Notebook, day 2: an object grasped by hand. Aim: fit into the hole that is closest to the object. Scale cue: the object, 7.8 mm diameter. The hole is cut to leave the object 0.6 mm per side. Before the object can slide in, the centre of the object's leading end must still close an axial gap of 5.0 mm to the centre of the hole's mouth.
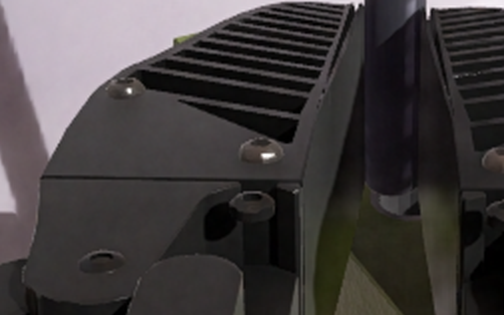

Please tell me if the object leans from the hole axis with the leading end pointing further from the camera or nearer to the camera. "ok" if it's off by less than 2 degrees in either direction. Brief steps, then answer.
Leading end at [392, 183]
20 mm back along its center line: [394, 55]
If it were straight, that would be at [393, 56]
The difference has a component of 0.7 px further from the camera
At about 3.65 px/mm, that's 0.7 / 3.65 = 0.2 mm
Its tail end leans asin(0.2 / 20) = 1° that way, so its leading end points nearer to the camera
So: ok

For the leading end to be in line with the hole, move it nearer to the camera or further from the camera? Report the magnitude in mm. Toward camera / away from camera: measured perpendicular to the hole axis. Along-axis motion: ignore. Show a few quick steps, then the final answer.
Leading end at [392, 183], hole at [409, 196]
Gap along the axis ≈ 5.0 mm
Pushed straight in, it lands at [392, 213]
Its miss has a component of 16.4 px nearer to the camera
Scale that way ≈ 4.14 px/mm
Offset = 16.4 / 4.14 = 4.0 mm
So: 4.0 mm further
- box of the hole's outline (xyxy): [377, 178, 441, 216]
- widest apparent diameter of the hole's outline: 64 px
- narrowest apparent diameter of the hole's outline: 37 px
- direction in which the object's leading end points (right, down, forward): [0.00, 0.89, 0.45]
